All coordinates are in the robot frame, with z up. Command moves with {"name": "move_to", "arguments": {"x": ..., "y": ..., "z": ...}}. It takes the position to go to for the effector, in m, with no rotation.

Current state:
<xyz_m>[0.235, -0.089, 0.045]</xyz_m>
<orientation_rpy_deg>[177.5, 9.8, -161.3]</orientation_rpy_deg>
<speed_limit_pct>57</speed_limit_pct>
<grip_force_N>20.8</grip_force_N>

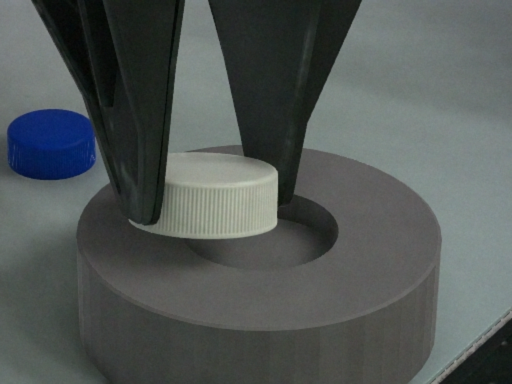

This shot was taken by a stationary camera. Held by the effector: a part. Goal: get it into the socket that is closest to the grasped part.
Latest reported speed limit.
57%
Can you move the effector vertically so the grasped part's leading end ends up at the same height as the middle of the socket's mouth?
{"name": "move_to", "arguments": {"x": 0.235, "y": -0.089, "z": 0.037}}
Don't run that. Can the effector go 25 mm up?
{"name": "move_to", "arguments": {"x": 0.235, "y": -0.089, "z": 0.070}}
